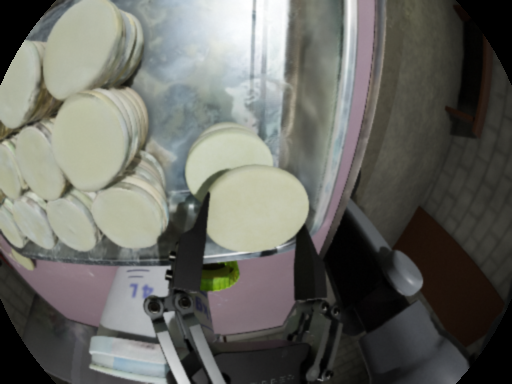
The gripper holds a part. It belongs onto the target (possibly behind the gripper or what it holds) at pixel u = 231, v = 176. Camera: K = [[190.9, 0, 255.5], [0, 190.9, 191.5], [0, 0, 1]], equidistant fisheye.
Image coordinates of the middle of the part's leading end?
[256, 210]

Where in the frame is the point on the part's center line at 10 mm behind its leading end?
[259, 219]

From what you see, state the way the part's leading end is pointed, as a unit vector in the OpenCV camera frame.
[-0.20, -0.54, 0.82]

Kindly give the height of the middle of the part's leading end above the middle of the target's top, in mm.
35.2

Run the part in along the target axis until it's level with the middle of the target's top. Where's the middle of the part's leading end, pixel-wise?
[247, 185]

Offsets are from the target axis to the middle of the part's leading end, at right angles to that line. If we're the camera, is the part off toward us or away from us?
away from us

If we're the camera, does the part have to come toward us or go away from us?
toward us
